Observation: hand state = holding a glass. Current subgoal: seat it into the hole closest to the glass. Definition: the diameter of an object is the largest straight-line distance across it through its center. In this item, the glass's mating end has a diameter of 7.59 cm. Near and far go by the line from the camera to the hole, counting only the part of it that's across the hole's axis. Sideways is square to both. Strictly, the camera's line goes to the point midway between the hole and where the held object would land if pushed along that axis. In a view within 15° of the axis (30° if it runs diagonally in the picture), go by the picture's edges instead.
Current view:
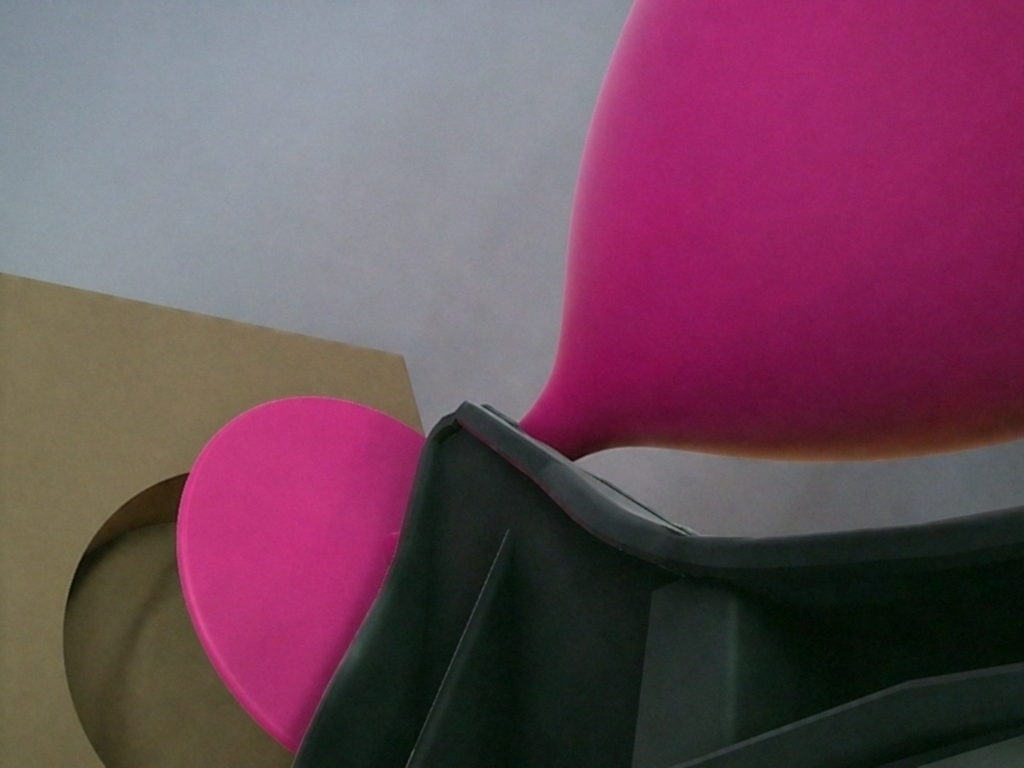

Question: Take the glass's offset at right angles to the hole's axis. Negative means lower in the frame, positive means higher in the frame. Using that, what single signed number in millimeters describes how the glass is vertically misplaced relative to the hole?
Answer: -3.7 mm
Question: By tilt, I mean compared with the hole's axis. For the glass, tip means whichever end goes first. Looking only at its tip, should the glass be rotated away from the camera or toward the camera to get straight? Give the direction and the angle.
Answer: Away from the camera, 3°
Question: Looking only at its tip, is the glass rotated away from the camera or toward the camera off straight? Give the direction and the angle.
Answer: Toward the camera, 3°
